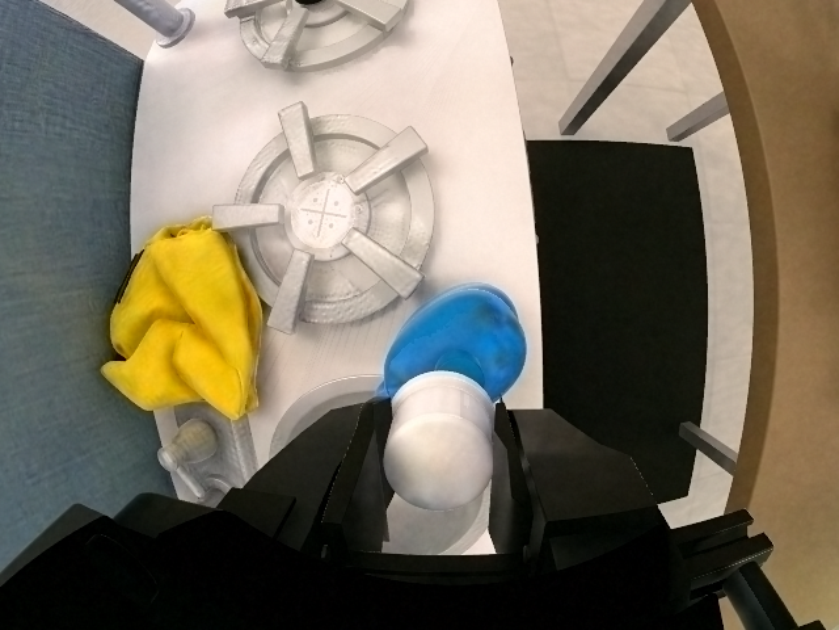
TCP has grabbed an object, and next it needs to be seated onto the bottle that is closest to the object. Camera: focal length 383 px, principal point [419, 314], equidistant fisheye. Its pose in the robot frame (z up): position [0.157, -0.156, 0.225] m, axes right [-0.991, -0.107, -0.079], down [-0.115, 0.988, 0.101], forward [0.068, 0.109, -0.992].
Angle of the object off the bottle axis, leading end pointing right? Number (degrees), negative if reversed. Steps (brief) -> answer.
Leading end at [441, 422]
20 mm back along its center line: [439, 459]
If it were straight, that would be at [438, 462]
The difference has a component of 0.3 px right
At about 5.41 px/mm, that's 0.3 / 5.41 = 0.1 mm
Its back end leans asin(0.1 / 20) = 0° that way
So: 0
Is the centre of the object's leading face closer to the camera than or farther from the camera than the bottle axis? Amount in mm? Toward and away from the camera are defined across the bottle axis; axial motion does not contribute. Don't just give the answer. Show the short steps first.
Leading end at [441, 422], bottle at [458, 382]
Gap along the axis ≈ 25.6 mm
Pushed straight on, it lands at [443, 391]
Its miss has a component of 8.0 px farther from the camera
Scale that way ≈ 3.21 px/mm
Offset = 8.0 / 3.21 = 2.5 mm
So: farther, 2.5 mm
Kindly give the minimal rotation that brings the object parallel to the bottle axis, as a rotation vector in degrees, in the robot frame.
[-2, 0, 0]
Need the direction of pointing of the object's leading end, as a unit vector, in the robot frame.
[0.00, 0.04, -1.00]
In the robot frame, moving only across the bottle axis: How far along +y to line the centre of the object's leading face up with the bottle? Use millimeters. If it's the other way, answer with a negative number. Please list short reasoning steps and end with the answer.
Move right ≈ 4.6 mm, along [-0.99, -0.13, 0.00]
Move farther from the camera ≈ -2.5 mm, along [-0.13, 0.99, 0.00]
y: 4.6 × -0.13 + -2.5 × 0.99 = -3.1 mm
So: -3.1
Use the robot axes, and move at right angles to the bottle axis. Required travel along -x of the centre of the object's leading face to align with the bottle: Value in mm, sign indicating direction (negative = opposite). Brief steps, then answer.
Move right ≈ 4.6 mm, along [-0.99, -0.13, 0.00]
Move farther from the camera ≈ -2.5 mm, along [-0.13, 0.99, 0.00]
x: 4.6 × -0.99 + -2.5 × -0.13 = -4.2 mm
So: +4.2
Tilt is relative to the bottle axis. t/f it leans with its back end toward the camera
true
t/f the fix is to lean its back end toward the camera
false
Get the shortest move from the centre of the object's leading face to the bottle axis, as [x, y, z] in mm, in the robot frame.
[-4.2, -3.1, 0.0]
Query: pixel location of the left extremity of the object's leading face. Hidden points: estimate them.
[387, 422]
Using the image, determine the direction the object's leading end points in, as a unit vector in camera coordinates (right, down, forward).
[0.08, -0.06, 0.99]
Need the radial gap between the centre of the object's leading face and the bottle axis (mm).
5.2 mm
